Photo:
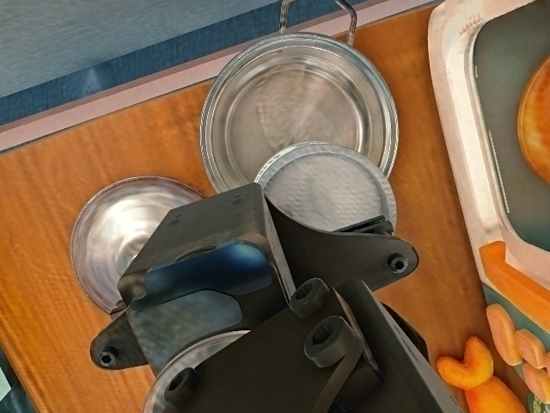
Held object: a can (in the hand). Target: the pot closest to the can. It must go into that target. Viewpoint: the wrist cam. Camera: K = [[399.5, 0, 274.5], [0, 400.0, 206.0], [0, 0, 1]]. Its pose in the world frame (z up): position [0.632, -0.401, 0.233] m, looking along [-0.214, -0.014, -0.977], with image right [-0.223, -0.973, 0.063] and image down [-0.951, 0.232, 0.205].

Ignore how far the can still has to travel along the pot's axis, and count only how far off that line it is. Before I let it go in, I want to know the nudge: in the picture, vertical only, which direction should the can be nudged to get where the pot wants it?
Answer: Up
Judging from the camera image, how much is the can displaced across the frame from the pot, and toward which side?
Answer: 6 mm toward the right
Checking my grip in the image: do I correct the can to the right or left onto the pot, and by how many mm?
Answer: Left, 6 mm
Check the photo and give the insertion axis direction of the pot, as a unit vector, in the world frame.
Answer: [0.00, 0.00, -1.00]
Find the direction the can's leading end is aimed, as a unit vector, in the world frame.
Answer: [-0.01, -0.01, -1.00]
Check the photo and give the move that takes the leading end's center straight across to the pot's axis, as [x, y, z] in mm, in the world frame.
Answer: [34.0, -1.6, 0.0]
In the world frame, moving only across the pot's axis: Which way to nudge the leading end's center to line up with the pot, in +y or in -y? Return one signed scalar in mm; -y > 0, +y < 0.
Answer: 2
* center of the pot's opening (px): [300, 139]
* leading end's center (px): [312, 205]
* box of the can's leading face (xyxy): [249, 141, 374, 265]
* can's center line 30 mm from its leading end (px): [322, 218]
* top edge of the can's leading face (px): [313, 141]
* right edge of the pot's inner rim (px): [396, 138]
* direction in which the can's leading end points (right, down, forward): [-0.06, -0.20, 0.98]
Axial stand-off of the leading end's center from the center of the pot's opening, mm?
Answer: Unclear from nearly end-on: probably 0 to 17 mm. A look from the side would settle it.
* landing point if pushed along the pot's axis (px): [311, 204]
